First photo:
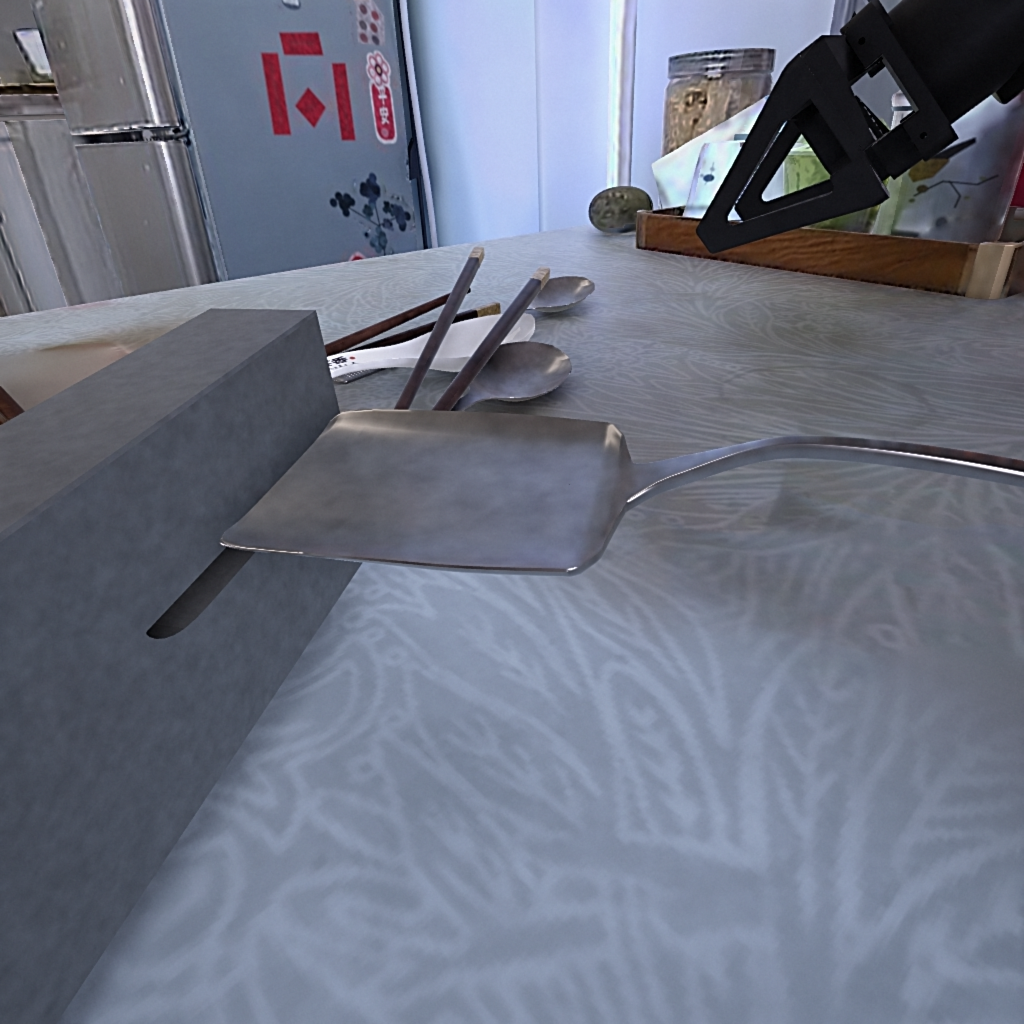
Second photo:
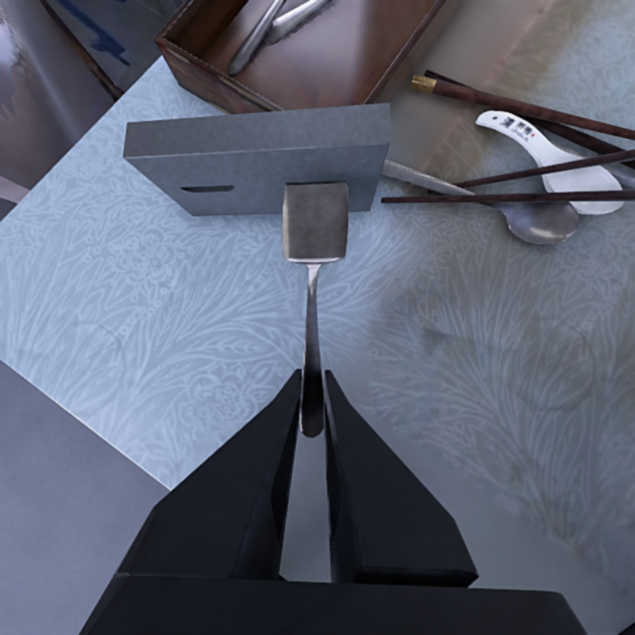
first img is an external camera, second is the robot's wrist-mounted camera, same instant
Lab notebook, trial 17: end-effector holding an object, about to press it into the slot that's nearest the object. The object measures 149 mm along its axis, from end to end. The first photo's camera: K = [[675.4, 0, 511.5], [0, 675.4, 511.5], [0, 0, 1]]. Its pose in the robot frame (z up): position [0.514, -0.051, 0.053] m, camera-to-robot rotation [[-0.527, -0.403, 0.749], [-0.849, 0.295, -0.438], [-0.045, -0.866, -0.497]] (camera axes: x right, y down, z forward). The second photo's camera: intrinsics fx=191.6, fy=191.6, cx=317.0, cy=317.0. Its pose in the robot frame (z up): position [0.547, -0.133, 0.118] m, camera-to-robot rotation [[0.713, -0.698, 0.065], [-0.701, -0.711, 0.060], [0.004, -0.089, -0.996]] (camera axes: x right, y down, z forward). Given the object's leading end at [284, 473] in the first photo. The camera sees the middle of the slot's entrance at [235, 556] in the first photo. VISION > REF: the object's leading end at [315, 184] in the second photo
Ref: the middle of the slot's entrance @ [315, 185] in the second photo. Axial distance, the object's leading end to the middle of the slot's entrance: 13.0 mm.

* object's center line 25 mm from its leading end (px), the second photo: [314, 222]
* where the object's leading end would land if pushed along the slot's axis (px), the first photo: [210, 467]
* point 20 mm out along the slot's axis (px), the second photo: [314, 212]

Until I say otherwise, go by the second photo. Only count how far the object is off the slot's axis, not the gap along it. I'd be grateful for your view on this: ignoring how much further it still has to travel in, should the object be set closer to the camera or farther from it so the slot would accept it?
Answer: farther

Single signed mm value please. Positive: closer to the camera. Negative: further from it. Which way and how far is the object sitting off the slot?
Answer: 16.3
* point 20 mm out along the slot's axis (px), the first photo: [344, 569]
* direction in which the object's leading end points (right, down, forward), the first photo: [-0.97, -0.06, 0.23]
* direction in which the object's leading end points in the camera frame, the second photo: [0.01, -0.99, 0.10]
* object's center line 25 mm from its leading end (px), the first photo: [442, 482]

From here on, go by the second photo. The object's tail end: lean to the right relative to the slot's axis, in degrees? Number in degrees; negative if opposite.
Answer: 1.0

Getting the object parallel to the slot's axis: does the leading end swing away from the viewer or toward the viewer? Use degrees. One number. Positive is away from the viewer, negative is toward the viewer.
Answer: -0.9

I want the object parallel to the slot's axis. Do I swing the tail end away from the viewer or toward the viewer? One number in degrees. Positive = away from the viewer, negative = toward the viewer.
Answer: 0.9
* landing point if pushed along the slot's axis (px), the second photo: [316, 164]

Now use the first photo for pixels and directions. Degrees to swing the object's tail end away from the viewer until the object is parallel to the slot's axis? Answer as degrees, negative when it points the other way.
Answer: -0.3
